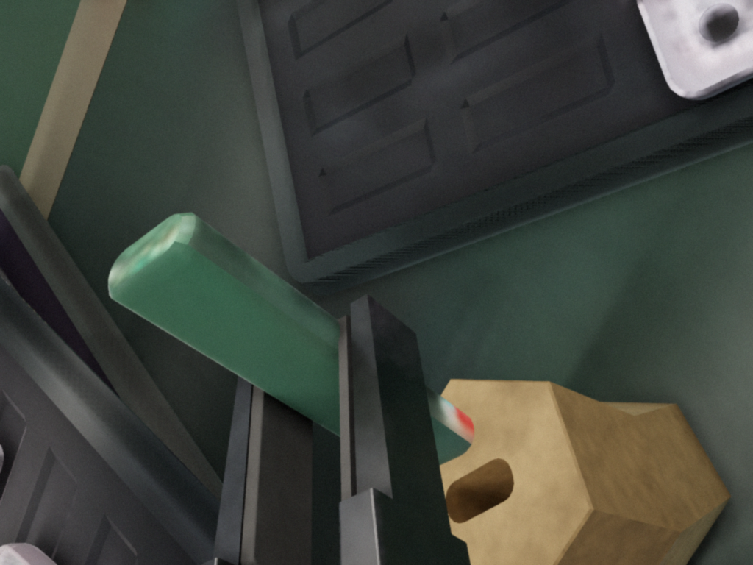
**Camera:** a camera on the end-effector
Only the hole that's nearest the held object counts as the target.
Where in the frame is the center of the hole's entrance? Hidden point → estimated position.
(478, 491)

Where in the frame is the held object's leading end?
(438, 448)

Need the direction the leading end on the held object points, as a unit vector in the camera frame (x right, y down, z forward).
[0.62, 0.51, 0.60]

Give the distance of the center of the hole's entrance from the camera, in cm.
20.5 cm

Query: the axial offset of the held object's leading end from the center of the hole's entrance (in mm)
21.3

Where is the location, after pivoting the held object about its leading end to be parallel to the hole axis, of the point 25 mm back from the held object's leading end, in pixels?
(356, 425)

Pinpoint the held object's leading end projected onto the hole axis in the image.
(418, 476)

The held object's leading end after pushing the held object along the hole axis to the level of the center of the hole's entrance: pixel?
(498, 464)

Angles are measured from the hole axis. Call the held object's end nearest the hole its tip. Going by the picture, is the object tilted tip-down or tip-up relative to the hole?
tip-down

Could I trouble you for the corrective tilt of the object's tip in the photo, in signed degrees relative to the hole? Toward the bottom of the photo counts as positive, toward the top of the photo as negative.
-12°

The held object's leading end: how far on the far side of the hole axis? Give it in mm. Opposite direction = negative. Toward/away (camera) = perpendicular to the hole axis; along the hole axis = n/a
-4.3

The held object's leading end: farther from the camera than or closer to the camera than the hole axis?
Closer

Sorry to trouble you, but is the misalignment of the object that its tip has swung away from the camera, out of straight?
Yes

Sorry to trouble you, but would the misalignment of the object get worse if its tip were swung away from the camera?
Yes
